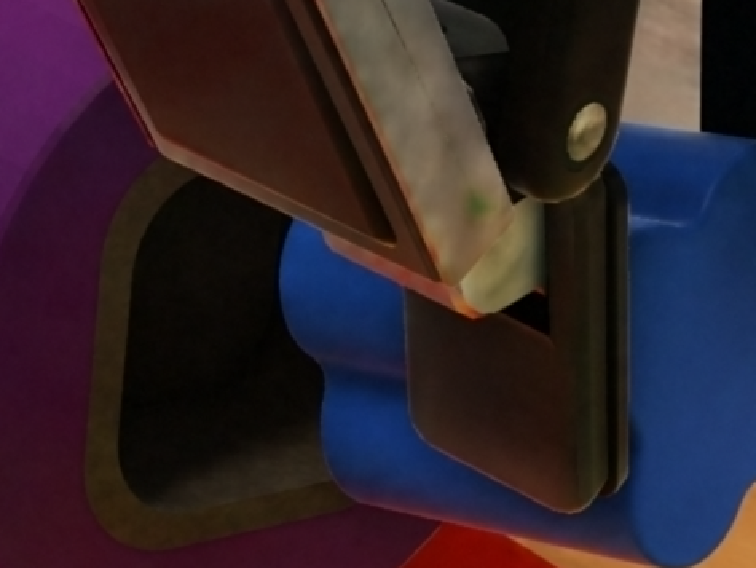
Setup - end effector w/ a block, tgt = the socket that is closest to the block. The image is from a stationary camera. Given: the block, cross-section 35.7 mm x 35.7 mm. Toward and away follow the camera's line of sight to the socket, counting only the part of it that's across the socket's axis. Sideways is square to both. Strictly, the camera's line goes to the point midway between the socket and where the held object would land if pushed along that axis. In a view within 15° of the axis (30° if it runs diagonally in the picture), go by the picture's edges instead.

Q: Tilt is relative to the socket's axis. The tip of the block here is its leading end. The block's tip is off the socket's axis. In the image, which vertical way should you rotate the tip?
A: Up

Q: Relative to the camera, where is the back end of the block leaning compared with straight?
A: Away from the camera

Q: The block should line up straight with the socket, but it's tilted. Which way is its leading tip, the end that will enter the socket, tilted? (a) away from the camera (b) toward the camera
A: b

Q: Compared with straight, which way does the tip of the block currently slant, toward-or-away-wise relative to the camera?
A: Toward the camera

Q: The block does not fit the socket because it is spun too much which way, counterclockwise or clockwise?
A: counterclockwise

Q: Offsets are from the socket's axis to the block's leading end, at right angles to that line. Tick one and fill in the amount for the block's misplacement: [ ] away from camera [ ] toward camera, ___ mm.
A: Away from camera, 9 mm

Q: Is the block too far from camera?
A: Yes

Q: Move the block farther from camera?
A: No

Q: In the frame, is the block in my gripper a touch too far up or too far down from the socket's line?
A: up
